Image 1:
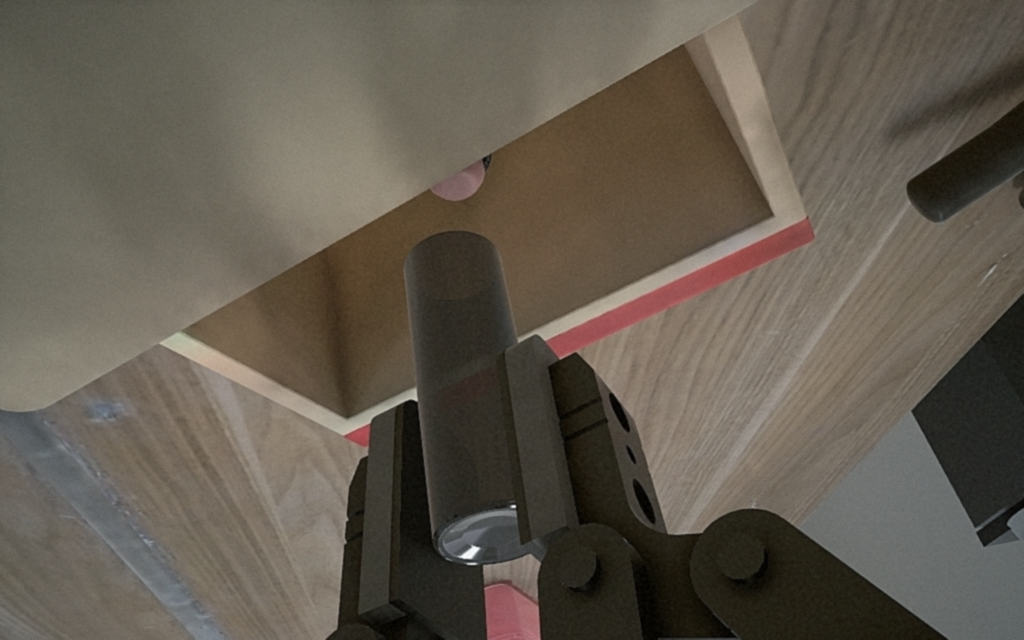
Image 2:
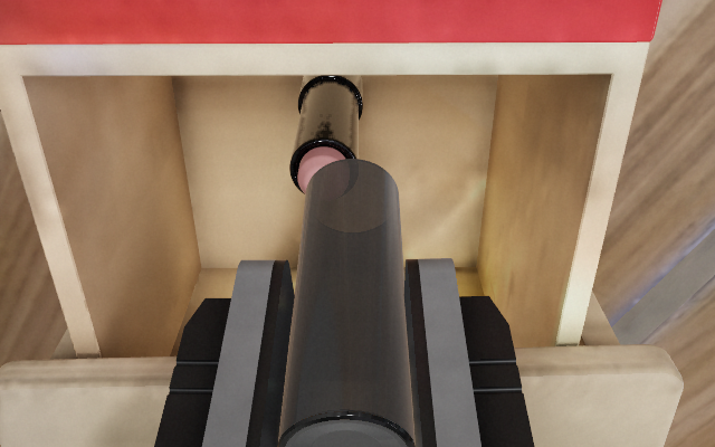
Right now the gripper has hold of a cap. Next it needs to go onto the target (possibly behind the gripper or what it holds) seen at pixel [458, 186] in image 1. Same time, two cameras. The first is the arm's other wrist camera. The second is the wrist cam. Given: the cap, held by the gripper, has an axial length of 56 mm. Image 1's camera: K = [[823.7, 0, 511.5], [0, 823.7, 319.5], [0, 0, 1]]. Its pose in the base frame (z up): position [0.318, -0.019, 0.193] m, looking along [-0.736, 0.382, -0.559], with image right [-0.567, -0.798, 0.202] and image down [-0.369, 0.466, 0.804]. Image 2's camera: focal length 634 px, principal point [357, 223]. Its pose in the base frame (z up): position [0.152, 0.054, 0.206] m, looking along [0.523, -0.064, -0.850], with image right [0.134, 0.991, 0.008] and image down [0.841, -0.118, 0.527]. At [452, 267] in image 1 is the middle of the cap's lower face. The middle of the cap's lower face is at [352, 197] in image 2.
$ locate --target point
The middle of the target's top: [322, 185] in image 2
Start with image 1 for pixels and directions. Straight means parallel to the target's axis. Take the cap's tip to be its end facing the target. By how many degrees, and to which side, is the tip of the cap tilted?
2° to the right

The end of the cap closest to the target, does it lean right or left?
It leans right.
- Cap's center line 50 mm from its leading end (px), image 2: [346, 414]

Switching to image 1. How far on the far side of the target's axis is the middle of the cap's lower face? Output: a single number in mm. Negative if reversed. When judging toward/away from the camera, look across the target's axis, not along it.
6.6

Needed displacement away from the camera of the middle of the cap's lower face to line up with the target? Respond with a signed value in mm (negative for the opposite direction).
-6.6
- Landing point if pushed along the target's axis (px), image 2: [352, 166]
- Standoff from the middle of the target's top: 13.7 mm
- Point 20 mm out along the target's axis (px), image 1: [476, 266]
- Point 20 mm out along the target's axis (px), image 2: [318, 233]
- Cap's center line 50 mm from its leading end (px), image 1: [489, 499]

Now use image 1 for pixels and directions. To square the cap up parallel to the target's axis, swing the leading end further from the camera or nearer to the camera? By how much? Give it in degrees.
Nearer, 7 degrees
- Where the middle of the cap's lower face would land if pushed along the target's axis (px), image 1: [441, 214]

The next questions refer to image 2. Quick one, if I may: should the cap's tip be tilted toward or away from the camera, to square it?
Away
